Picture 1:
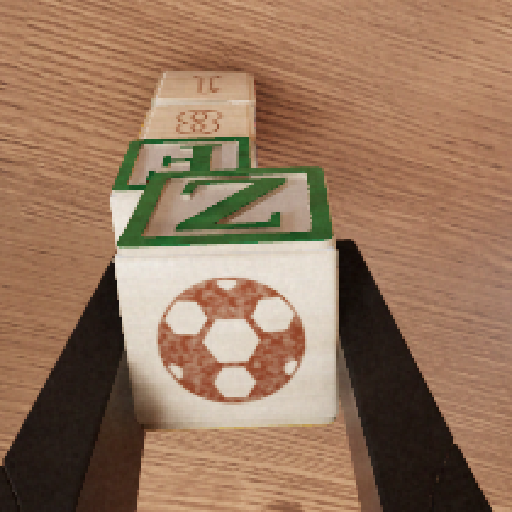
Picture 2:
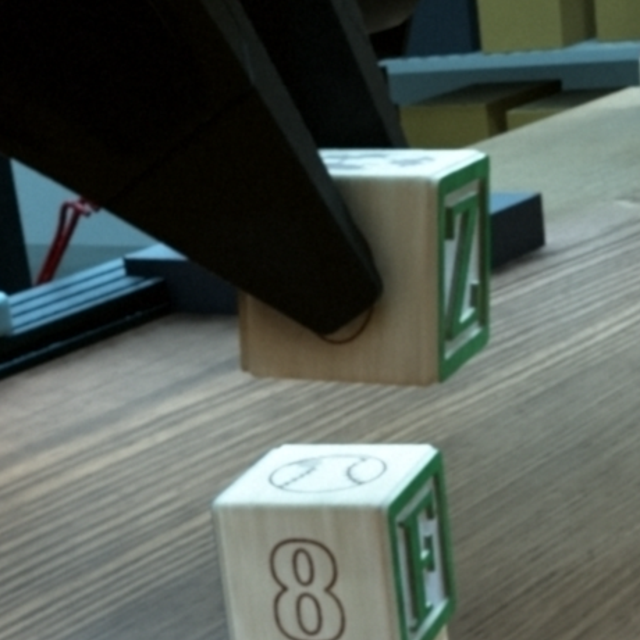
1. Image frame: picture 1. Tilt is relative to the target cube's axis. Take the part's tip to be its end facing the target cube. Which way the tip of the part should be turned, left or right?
It should be turned to the left.

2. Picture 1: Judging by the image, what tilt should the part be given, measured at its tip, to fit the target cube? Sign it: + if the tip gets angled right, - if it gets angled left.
-4°

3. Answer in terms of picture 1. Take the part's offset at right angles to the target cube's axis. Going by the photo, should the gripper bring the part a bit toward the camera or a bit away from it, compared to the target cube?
A bit away from the camera, 15.0 mm.

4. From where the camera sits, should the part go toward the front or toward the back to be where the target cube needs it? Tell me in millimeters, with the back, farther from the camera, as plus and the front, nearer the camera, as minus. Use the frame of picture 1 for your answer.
+15.0 mm

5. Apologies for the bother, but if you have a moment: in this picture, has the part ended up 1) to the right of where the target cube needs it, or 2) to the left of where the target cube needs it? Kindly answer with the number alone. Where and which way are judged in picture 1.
1

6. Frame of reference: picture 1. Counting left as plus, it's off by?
-10.9 mm

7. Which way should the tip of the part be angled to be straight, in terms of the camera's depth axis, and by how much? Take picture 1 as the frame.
Toward the camera, 4°

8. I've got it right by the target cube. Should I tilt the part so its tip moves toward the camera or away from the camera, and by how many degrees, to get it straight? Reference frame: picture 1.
Tip toward the camera, 4°
